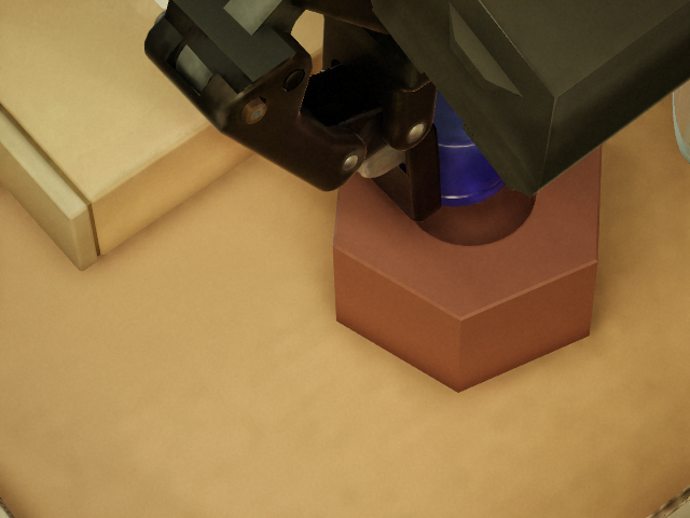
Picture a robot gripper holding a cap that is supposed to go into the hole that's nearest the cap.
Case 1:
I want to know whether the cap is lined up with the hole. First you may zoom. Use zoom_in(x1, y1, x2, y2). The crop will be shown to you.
zoom_in(350, 40, 680, 370)
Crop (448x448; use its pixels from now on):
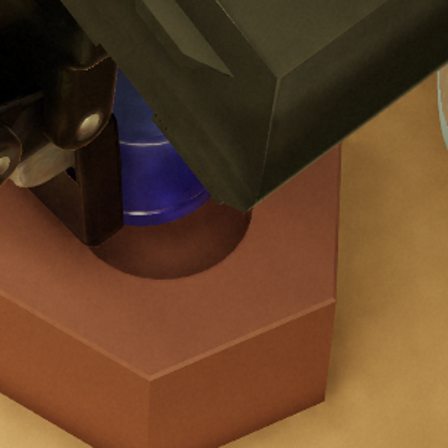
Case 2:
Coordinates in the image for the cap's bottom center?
(144, 161)
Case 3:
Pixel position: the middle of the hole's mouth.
(161, 201)
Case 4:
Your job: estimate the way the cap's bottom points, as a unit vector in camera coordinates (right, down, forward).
[0.09, 0.58, 0.81]
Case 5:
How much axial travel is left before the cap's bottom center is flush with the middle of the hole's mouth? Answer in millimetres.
5 mm
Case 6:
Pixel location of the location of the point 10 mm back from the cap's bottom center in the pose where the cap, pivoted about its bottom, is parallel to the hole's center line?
(145, 129)
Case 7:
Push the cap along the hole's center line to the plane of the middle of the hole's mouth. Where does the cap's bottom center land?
(144, 176)
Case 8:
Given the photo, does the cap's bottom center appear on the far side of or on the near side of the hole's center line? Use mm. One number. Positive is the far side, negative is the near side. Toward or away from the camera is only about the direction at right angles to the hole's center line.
+5
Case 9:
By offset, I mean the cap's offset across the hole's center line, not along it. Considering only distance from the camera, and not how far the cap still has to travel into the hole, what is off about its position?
It is too far from the camera
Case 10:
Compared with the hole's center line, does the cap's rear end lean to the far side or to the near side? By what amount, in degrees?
5° to the far side
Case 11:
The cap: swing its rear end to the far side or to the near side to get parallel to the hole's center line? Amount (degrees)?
5° to the near side
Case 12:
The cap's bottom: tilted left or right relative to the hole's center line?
right
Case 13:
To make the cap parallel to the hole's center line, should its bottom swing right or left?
left
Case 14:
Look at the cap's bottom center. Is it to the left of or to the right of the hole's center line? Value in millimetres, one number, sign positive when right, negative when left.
-3
